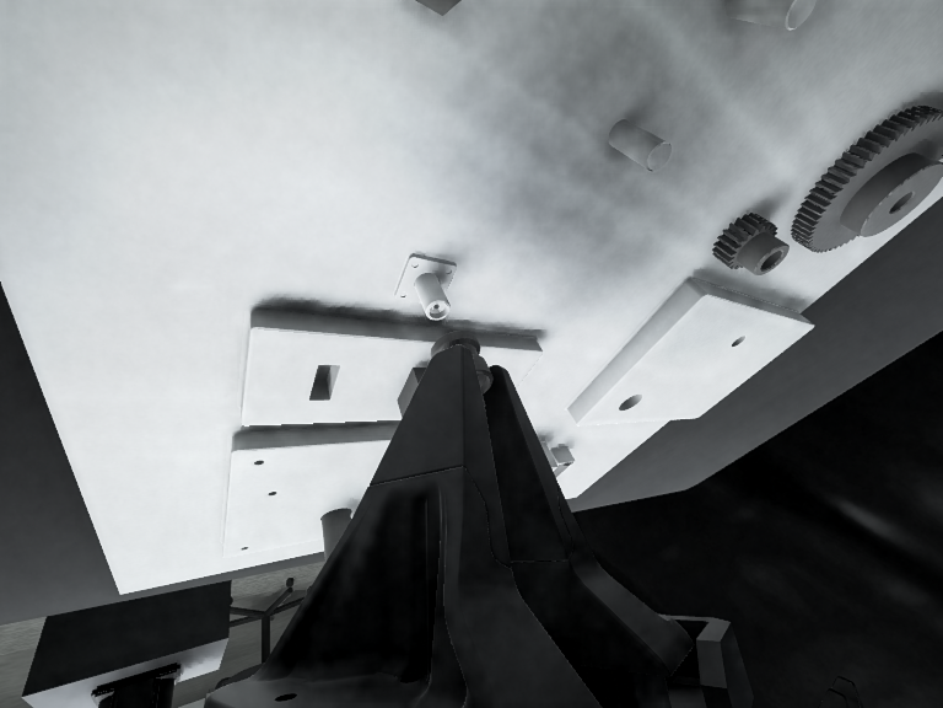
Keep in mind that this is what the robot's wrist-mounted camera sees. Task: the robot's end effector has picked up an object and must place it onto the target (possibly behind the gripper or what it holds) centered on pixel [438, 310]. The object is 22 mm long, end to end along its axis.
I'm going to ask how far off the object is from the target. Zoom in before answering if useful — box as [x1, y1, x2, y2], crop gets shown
[370, 280, 500, 410]
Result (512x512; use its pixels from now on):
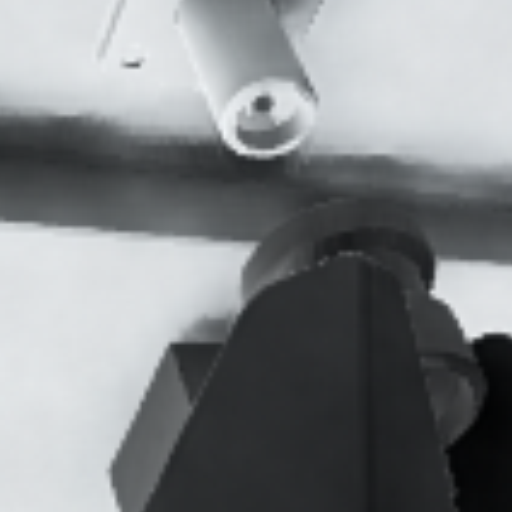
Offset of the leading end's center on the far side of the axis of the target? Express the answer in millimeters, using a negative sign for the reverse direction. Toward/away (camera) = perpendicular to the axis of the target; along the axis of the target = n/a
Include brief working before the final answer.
Leading end at (332, 265), target at (272, 120)
Gap along the axis ≈ 15.1 mm
Pushed straight on, it lands at (274, 135)
Its miss has a component of 14.8 px to the far side
Scale that way ≈ 8.86 px/mm
Offset = 14.8 / 8.86 = 1.7 mm
Final answer: 1.7
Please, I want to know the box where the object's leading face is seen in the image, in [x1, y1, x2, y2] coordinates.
[237, 193, 423, 330]
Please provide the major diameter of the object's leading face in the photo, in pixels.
195
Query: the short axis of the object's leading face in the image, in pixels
124
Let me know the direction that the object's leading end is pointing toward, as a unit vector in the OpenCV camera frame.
[-0.33, -0.72, 0.61]
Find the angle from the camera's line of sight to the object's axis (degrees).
51
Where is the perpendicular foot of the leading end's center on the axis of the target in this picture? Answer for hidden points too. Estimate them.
(330, 250)
